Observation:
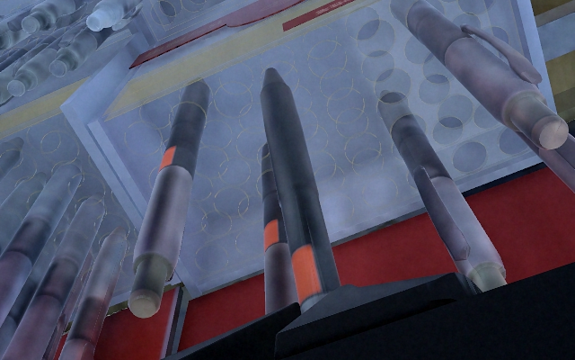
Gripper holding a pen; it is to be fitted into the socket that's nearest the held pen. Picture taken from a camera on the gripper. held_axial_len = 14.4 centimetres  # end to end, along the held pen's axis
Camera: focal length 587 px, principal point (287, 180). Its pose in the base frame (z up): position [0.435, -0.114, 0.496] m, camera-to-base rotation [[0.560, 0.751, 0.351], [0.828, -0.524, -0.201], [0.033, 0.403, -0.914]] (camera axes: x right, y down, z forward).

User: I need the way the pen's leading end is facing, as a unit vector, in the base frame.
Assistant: [-0.37, 0.11, -0.92]
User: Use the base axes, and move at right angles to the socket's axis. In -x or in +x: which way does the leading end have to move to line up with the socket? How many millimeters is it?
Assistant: +x, 5 mm
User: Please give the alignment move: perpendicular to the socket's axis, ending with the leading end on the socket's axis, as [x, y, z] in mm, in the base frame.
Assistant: [5.2, 0.2, 0.0]
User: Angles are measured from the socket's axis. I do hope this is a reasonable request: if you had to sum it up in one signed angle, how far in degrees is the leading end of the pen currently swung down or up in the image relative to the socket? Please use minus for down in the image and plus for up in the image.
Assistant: +21°
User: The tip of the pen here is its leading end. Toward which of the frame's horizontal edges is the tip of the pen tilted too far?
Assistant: Toward the top edge
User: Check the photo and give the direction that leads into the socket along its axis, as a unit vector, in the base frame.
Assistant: [0.00, 0.00, -1.00]
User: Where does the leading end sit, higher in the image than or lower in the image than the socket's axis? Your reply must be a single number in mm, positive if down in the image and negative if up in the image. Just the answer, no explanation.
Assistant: -4
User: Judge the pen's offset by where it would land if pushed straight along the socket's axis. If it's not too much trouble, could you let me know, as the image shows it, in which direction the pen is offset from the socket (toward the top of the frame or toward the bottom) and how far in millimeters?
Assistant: Toward the top of the frame, 4 mm
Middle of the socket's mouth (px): (279, 80)
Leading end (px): (270, 70)
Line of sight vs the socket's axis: 14 degrees
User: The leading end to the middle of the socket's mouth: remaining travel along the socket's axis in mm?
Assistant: Unclear when looking along the axis: probably 0 to 16 mm. A look from the side would help.
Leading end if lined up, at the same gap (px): (279, 83)
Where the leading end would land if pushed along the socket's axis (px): (270, 68)
